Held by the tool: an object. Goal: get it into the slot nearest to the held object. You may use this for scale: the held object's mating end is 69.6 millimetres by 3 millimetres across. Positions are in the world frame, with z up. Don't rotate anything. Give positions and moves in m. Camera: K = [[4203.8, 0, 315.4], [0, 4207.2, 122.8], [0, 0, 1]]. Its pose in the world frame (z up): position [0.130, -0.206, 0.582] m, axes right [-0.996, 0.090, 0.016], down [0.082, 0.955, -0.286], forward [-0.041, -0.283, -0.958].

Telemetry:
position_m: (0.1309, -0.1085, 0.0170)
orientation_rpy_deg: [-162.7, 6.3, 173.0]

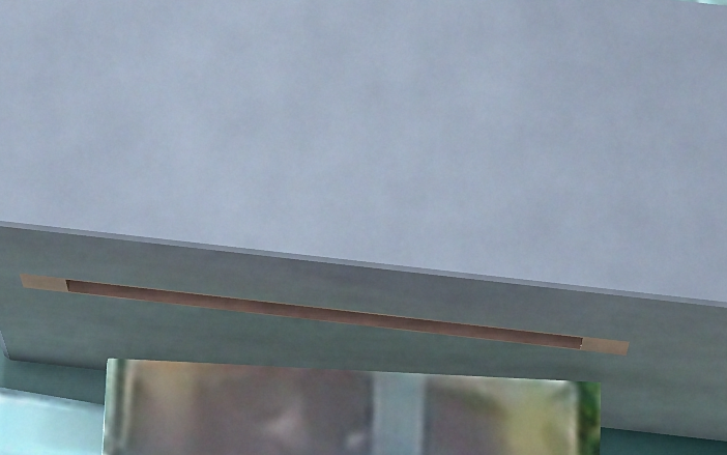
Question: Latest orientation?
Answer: [-162.7, 6.3, 173.0]
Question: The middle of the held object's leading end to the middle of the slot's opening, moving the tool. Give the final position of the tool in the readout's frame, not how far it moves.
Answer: (0.1345, -0.1173, 0.0146)
